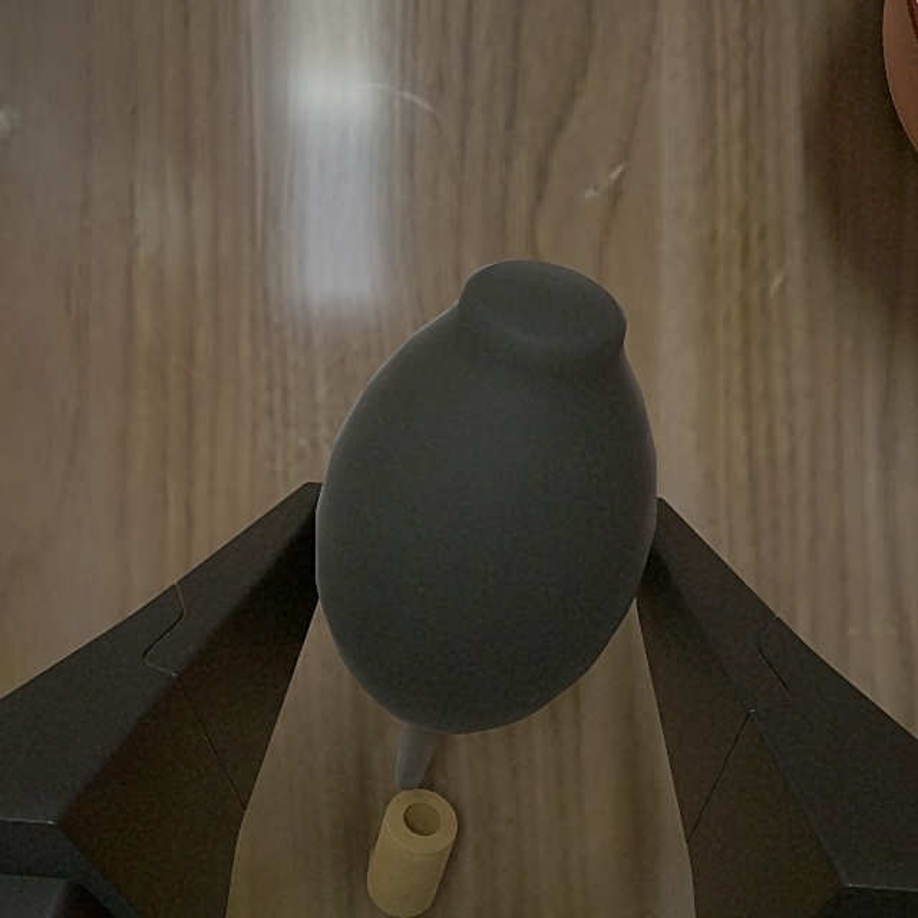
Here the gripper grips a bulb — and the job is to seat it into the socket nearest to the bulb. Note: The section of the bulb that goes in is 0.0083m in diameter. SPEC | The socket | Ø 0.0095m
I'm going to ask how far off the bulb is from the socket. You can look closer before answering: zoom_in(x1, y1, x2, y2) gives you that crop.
zoom_in(290, 650, 520, 880)
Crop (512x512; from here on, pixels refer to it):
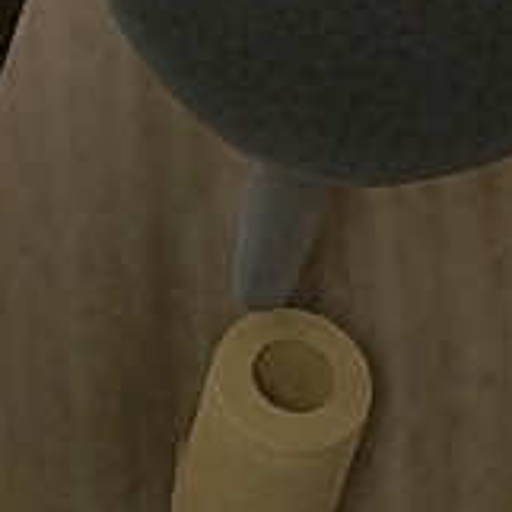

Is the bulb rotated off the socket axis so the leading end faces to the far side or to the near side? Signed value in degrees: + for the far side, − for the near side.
16

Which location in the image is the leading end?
(261, 286)

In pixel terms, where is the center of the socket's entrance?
(293, 375)

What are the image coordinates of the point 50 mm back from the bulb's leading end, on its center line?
(331, 33)

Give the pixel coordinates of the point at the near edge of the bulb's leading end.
(251, 315)

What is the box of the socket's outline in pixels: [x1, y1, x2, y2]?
[251, 338, 335, 413]

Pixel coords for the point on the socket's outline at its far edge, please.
(303, 341)

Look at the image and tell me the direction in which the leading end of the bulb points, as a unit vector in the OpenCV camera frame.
[-0.17, 0.73, 0.66]

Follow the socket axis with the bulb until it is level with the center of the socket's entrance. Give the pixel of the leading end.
(239, 359)
